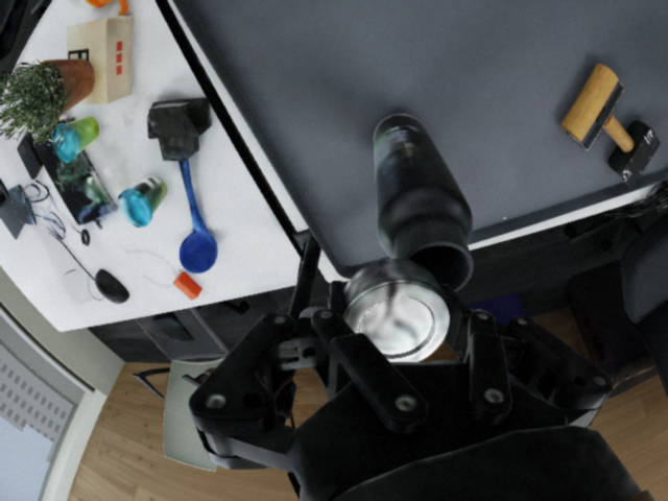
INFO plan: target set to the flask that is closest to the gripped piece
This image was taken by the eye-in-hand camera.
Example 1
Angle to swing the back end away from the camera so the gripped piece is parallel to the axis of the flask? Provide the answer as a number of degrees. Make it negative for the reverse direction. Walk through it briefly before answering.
If it were straight, the gripped piece would be seen about 49° from end-on
It's seen about 34° from end-on
Its back end leans 49 - 34 = 15° nearer to the camera, so its leading end points further from the camera
Answer: 15

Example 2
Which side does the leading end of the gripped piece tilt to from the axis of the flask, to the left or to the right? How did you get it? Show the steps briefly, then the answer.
Leading end at [391, 304]
20 mm back along its center line: [396, 326]
If it were straight, that would be at [392, 333]
The difference has a component of 5.7 px to the right
At about 1.98 px/mm, that's 5.7 / 1.98 = 2.9 mm
Its back end leans asin(2.9 / 20) = 8° that way, so its leading end points to the left
Answer: Left

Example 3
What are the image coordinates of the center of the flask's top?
[435, 273]

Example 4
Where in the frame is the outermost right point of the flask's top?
[474, 266]

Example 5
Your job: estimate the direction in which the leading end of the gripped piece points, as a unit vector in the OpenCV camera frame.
[0.03, -0.39, 0.92]

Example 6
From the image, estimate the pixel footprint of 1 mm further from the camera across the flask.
1.2

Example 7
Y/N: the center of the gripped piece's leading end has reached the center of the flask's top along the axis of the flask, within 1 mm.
No

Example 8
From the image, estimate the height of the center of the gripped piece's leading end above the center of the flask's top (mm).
22.6

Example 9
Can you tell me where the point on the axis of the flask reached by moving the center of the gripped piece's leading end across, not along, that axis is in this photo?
[441, 301]

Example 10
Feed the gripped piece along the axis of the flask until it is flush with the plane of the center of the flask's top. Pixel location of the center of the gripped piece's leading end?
[389, 275]
